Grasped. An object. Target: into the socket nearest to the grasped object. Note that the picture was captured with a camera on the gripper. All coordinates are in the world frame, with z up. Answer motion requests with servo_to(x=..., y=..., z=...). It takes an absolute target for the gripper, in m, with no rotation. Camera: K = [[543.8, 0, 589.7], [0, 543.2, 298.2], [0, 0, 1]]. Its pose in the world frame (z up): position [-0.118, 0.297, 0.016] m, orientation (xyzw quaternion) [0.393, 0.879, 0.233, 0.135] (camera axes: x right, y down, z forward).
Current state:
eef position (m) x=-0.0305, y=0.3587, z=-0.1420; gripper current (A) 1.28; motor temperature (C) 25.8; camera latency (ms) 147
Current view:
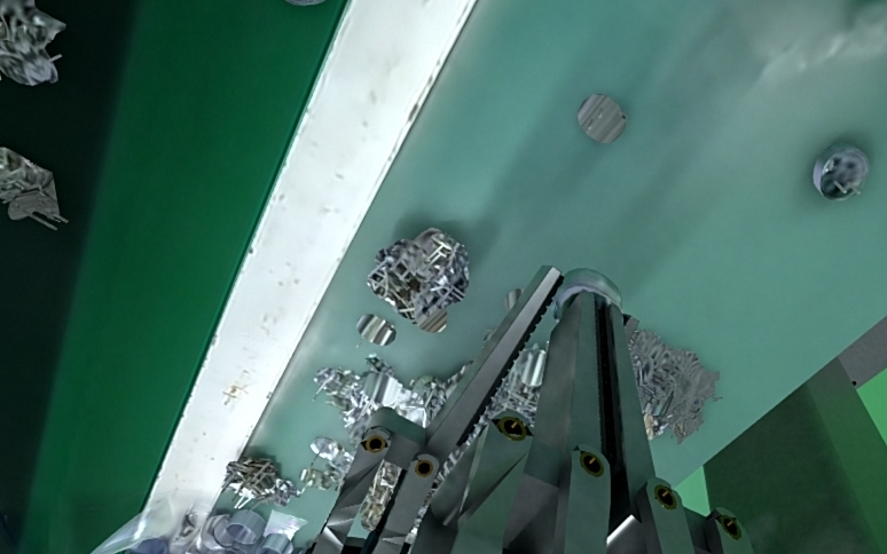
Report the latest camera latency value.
147 ms
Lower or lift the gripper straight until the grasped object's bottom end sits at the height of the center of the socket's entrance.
servo_to(x=-0.0305, y=0.3587, z=-0.1437)
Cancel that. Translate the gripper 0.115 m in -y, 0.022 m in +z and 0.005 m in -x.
servo_to(x=-0.0355, y=0.2437, z=-0.1200)
